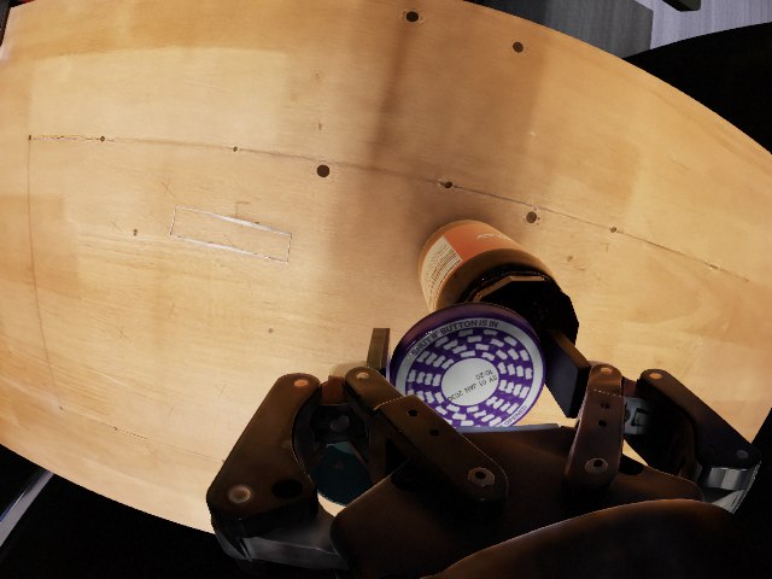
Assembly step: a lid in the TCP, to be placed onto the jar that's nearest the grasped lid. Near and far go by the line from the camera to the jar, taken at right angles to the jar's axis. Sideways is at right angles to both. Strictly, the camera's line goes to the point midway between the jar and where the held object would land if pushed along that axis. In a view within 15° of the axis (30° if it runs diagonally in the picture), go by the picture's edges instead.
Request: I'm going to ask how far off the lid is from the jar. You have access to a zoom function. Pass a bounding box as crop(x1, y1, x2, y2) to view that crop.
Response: crop(220, 160, 610, 550)
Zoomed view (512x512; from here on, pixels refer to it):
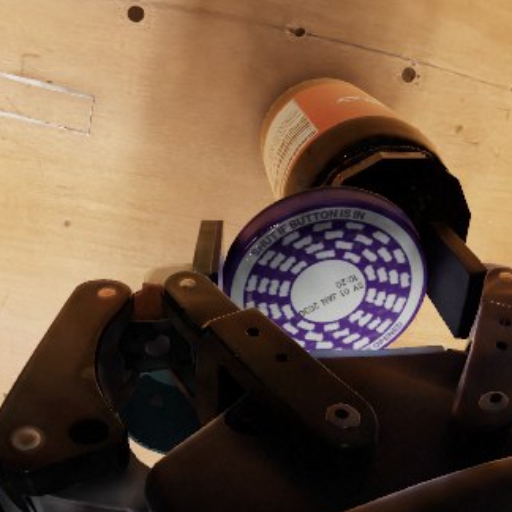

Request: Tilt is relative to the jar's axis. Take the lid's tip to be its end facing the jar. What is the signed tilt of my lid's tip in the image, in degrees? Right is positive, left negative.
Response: 3°

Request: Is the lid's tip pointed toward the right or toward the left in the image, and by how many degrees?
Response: Toward the right, 3°

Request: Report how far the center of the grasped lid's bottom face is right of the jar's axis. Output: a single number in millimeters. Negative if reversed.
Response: -27.6

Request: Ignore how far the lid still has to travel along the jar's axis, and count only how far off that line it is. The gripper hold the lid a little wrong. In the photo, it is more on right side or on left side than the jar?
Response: Left side

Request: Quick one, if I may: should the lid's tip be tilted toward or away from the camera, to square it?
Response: Away

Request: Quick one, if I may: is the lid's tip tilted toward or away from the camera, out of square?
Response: Toward

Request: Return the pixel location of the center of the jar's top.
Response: (395, 237)

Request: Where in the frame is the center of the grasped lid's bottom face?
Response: (325, 279)

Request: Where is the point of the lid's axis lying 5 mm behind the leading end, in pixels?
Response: (327, 288)

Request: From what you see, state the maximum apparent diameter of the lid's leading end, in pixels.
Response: 204 px

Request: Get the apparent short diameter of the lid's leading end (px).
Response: 166 px

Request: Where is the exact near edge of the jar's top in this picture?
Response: (359, 168)

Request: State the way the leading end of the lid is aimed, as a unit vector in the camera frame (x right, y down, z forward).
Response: [0.02, -0.37, 0.93]

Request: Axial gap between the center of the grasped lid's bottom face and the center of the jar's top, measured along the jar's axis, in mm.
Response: 12.6 mm

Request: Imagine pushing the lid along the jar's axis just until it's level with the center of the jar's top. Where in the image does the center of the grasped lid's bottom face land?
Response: (317, 261)

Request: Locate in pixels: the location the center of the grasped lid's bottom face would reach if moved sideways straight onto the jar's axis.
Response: (407, 254)
